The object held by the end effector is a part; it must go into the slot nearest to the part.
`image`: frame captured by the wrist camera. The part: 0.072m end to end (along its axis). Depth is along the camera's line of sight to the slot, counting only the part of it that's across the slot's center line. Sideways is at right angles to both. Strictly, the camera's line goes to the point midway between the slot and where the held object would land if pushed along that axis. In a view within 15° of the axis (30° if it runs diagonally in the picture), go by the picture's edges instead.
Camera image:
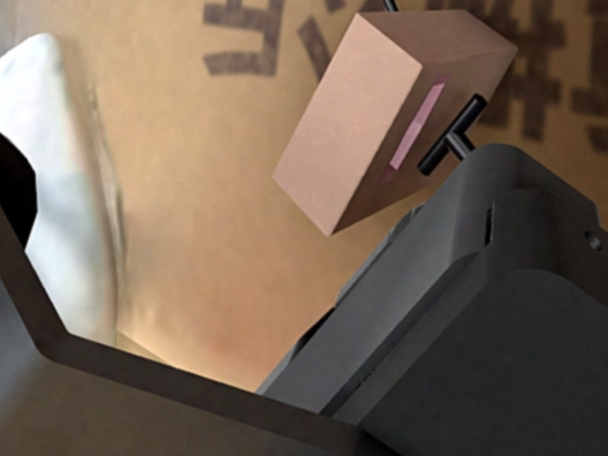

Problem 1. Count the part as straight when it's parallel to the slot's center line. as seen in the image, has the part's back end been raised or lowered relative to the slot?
it's been lowered.

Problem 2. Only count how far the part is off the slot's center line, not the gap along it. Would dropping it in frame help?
Yes

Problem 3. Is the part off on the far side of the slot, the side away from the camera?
Yes

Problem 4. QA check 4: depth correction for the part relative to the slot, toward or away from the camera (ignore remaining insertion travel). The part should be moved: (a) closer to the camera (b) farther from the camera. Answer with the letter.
a
